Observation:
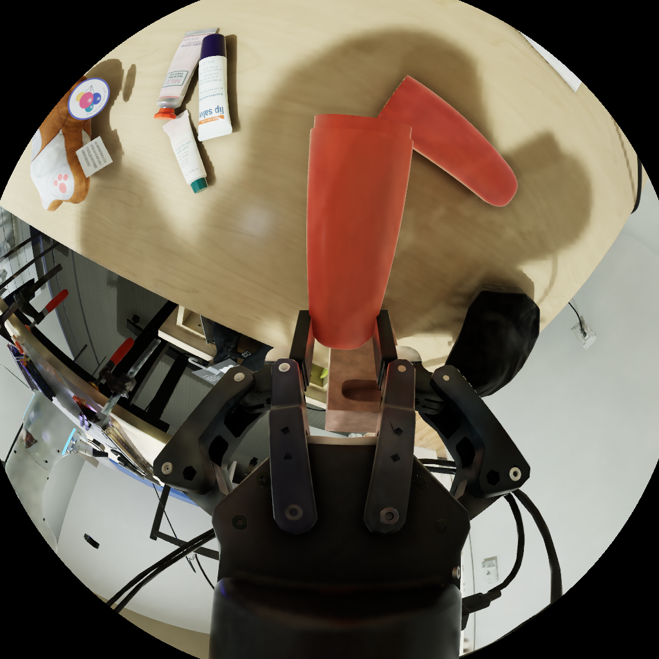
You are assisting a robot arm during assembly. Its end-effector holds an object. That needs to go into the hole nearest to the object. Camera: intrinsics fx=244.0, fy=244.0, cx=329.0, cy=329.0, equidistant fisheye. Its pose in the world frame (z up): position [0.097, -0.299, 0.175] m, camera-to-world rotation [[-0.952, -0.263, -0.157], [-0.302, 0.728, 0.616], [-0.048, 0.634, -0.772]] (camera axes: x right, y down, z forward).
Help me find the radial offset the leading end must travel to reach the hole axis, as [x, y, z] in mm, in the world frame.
[-20.8, -5.0, 11.0]
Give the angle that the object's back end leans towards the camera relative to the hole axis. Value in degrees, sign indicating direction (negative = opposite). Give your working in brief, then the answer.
If it were straight, the object would be seen about 47° from end-on
It's seen about 50° from end-on
Its back end leans 50 - 47 = 3° away from the camera, so its leading end points towards the camera
So: -3
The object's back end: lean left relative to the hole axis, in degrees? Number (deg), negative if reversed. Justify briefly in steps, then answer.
Leading end at (340, 345)
50 mm back along its center line: (349, 266)
If it were straight, that would be at (350, 268)
The difference has a component of 2.0 px left
At about 2.08 px/mm, that's 2.0 / 2.08 = 1.0 mm
Its back end leans asin(1.0 / 50) = 1° that way, so its leading end points right
So: 1
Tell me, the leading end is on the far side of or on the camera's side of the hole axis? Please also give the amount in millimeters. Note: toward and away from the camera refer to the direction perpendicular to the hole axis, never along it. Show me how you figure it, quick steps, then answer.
Leading end at (340, 345), hole at (368, 390)
Gap along the axis ≈ 27.9 mm
Pushed straight in, it lands at (335, 375)
Its miss has a component of 7.9 px away from the camera
Scale that way ≈ 1.17 px/mm
Offset = 7.9 / 1.17 = 6.8 mm
So: 6.8 mm to the far side
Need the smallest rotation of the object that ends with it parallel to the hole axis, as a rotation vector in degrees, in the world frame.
[-3, -1, -1]
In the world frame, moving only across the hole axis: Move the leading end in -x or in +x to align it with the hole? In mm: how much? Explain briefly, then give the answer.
Move right ≈ 23.1 mm, along [-0.96, -0.23, 0.19]
Move away from the camera ≈ -6.8 mm, along [-0.18, -0.04, -0.98]
x: 23.1 × -0.96 + -6.8 × -0.18 = -21.0 mm
So: 21.0 mm -x
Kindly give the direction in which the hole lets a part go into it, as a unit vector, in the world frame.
[-0.23, 0.97, 0.00]
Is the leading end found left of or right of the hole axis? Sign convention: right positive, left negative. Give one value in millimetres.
-23.1
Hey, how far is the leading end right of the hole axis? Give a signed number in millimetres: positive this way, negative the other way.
-23.1
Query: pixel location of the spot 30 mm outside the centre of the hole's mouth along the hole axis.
(377, 358)
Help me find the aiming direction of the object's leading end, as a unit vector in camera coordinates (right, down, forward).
[-0.06, 0.80, 0.60]
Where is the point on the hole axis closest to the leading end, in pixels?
(377, 361)
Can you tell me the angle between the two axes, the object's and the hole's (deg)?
3
